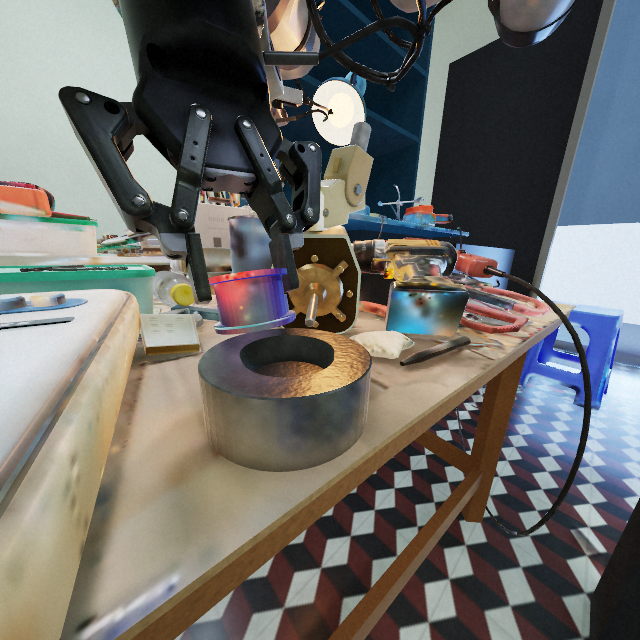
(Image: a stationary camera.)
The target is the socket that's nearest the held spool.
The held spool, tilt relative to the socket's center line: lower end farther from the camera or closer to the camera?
Closer
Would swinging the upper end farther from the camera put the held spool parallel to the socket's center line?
No
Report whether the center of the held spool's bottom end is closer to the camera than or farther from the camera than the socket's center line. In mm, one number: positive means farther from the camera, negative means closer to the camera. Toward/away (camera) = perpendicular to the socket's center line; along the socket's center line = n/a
+30
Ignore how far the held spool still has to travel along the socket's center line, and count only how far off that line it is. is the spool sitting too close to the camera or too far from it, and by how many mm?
too far from the camera, 30 mm
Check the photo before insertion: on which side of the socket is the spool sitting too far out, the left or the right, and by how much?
The left, 19 mm
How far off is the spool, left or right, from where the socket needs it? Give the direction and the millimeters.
19 mm left
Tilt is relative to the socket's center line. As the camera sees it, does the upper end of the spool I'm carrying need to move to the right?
Yes
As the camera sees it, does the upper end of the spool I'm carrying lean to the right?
No
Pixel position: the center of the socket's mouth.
[288, 351]
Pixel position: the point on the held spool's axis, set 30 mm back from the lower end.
[248, 280]
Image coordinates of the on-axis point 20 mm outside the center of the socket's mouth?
[288, 318]
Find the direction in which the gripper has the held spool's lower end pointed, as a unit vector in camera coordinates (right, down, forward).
[0.15, 0.98, 0.15]
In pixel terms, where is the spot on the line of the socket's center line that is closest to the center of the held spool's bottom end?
[288, 338]
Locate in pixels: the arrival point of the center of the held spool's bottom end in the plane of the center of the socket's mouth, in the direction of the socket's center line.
[257, 336]
